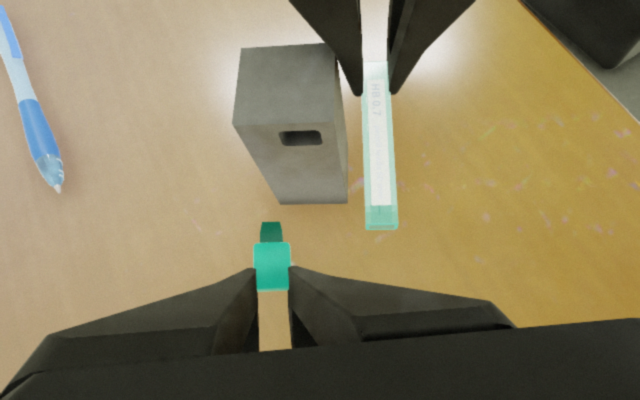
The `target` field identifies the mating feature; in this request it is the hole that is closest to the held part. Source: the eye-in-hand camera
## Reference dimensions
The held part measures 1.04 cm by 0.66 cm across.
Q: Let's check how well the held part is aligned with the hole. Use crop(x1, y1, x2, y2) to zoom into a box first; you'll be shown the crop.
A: crop(170, 90, 390, 310)
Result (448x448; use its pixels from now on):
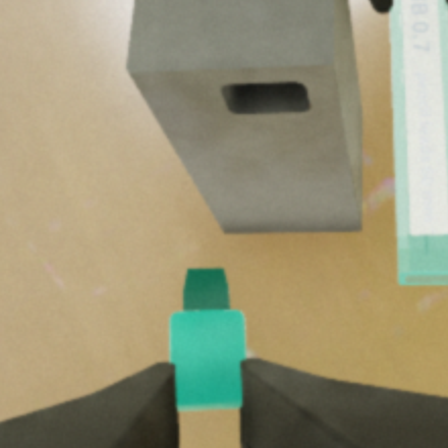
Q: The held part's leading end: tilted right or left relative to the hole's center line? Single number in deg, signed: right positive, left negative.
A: -6
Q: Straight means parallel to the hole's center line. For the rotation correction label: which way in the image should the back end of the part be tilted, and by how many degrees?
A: Left, 6°
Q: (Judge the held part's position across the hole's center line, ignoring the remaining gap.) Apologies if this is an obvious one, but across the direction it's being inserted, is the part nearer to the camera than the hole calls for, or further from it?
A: further
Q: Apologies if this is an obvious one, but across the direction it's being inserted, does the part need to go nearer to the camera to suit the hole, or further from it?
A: nearer
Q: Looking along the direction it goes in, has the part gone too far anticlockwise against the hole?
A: No
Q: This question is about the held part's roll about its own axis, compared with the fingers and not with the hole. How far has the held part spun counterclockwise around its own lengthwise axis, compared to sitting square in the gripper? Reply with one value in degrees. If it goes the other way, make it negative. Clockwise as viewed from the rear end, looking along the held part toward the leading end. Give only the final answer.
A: 0
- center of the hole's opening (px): (266, 98)
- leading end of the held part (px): (205, 270)
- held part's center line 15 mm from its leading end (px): (208, 374)
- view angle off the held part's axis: 71°
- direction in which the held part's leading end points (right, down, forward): [-0.07, -0.93, 0.37]
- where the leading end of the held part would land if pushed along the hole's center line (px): (218, 103)
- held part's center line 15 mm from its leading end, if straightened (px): (197, 374)
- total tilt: 6°
